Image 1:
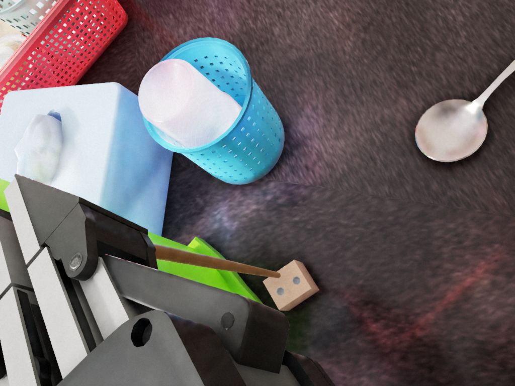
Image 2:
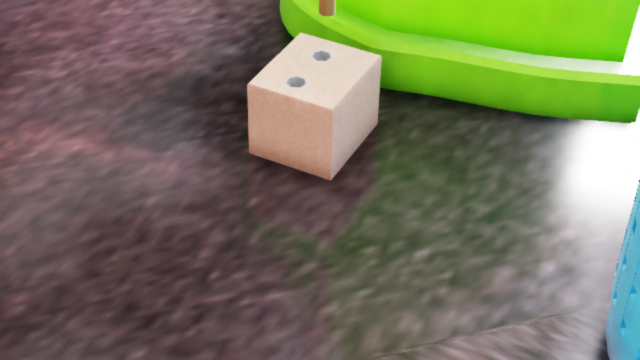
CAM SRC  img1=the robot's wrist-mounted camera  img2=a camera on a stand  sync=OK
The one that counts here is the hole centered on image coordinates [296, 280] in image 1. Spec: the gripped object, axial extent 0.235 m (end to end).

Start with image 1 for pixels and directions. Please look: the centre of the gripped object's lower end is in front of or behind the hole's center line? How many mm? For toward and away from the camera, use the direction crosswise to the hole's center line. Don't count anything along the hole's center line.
8.4 mm behind

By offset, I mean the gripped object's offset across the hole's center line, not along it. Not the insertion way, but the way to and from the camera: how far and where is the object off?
8.4 mm too far from the camera

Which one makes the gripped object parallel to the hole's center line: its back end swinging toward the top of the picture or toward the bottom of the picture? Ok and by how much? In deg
1° up

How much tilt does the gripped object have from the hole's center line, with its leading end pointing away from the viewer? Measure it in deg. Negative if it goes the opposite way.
0
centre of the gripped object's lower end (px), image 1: (277, 275)
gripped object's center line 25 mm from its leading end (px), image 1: (266, 273)
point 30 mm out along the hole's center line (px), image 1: (284, 277)
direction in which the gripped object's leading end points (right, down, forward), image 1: [0.37, 0.22, 0.90]
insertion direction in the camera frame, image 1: [0.36, 0.23, 0.90]
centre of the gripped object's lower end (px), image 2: (327, 12)
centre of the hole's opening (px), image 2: (296, 82)
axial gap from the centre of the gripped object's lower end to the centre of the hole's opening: 21.1 mm
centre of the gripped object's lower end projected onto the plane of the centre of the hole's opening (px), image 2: (325, 78)
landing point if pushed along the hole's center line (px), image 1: (286, 277)
